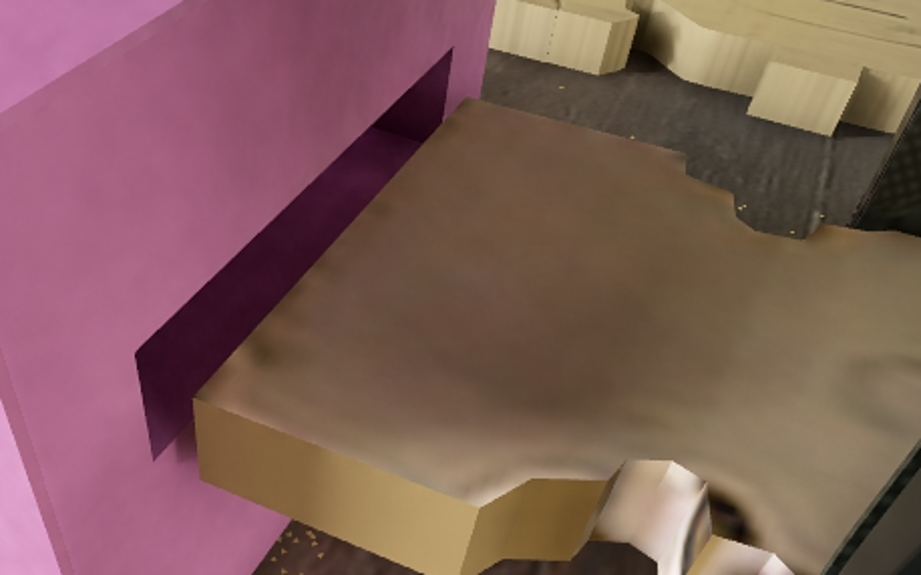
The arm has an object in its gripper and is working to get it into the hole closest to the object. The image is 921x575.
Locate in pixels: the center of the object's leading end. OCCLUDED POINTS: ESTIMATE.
[350, 260]

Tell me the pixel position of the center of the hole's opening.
[324, 224]

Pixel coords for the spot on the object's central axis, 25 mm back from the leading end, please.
[556, 333]

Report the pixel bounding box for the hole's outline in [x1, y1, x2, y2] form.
[134, 45, 453, 462]

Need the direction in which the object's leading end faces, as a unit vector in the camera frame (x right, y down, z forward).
[-0.87, -0.37, 0.32]

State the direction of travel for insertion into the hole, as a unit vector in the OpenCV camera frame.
[-0.87, -0.39, 0.32]

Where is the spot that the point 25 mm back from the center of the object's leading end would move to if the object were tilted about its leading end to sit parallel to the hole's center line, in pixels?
[554, 337]

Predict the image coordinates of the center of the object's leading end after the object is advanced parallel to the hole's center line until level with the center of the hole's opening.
[325, 251]

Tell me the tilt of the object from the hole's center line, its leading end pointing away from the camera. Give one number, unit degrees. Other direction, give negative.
0

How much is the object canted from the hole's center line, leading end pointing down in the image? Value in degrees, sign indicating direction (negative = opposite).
1

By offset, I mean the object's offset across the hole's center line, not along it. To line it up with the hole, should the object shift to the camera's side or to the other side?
the camera's side
